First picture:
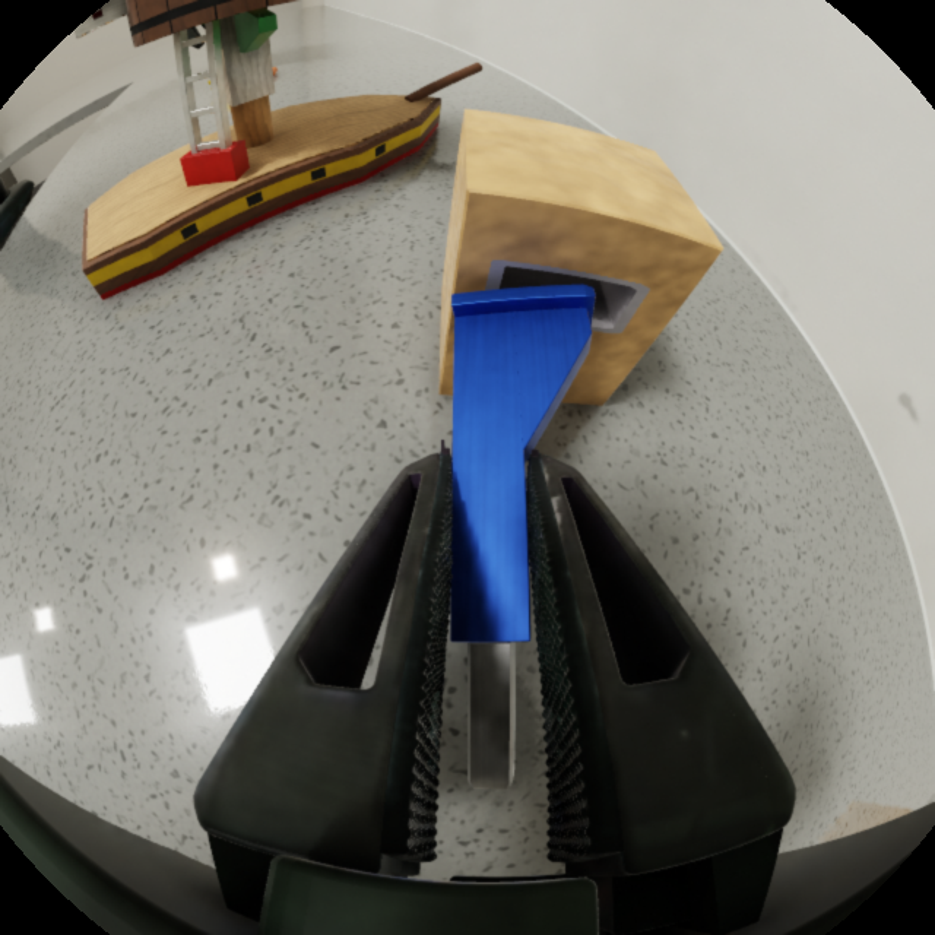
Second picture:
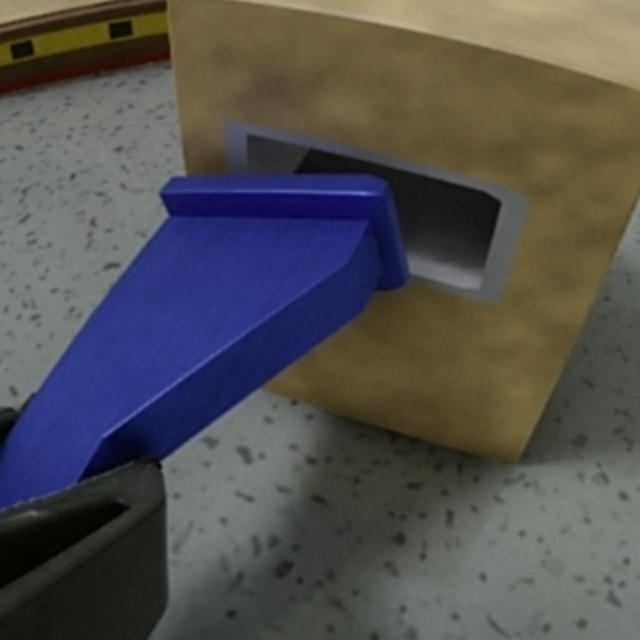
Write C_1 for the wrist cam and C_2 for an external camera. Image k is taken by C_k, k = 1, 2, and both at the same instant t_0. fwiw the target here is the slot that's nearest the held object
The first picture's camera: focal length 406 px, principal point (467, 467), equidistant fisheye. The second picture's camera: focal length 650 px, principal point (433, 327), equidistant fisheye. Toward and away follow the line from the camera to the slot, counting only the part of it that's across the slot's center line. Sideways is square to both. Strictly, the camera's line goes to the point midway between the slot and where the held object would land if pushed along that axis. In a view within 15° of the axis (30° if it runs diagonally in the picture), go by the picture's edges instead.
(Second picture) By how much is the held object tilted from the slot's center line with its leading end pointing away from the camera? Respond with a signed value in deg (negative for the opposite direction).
-1
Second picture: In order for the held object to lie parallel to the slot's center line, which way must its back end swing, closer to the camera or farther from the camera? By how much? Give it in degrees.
1° closer
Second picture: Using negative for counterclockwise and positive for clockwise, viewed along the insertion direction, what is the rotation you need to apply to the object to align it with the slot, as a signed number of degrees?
+16°
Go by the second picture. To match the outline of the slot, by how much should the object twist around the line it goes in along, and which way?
Clockwise, 16°.
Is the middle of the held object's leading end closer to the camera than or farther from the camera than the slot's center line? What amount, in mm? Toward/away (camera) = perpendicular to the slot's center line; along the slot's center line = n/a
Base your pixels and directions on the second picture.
6 mm farther
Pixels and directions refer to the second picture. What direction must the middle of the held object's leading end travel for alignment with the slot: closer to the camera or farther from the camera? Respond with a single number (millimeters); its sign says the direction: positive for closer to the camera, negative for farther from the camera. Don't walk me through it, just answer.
6
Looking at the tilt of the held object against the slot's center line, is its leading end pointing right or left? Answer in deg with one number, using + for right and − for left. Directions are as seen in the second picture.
0
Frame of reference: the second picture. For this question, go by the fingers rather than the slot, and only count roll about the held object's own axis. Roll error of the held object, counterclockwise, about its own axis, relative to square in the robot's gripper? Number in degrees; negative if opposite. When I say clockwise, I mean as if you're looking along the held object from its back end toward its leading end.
7
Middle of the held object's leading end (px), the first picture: (524, 309)
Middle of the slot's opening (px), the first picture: (565, 300)
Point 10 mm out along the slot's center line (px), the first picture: (571, 330)
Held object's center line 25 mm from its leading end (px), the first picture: (532, 396)
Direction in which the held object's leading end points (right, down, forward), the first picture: [0.00, -0.94, 0.35]
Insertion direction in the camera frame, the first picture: [-0.02, -0.93, 0.36]
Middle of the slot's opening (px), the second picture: (365, 213)
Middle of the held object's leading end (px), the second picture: (287, 222)
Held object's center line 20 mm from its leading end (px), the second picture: (218, 330)
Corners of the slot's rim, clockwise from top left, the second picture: (246, 133), (503, 196), (478, 292), (252, 230)
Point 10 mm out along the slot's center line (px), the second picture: (338, 263)
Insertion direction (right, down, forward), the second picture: [0.25, -0.71, 0.66]
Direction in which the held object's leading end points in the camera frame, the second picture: [0.26, -0.72, 0.64]
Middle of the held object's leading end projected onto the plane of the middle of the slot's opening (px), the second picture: (294, 211)
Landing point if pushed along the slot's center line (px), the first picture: (523, 302)
